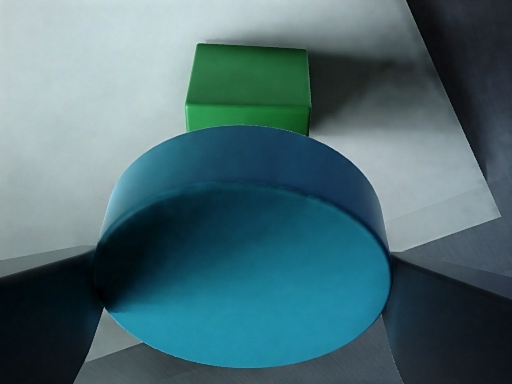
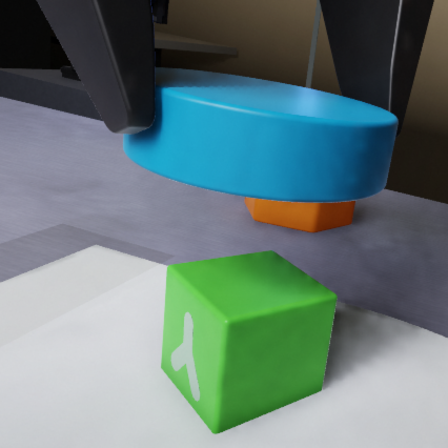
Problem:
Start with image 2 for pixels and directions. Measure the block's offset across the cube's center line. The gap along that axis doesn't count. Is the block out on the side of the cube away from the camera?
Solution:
Yes
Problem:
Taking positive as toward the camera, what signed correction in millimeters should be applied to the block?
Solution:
+2 mm
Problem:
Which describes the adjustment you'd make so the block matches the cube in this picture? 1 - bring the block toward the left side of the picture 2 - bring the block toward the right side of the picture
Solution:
2
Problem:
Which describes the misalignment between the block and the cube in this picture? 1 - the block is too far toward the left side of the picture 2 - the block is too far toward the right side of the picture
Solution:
1
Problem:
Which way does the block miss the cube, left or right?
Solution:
left
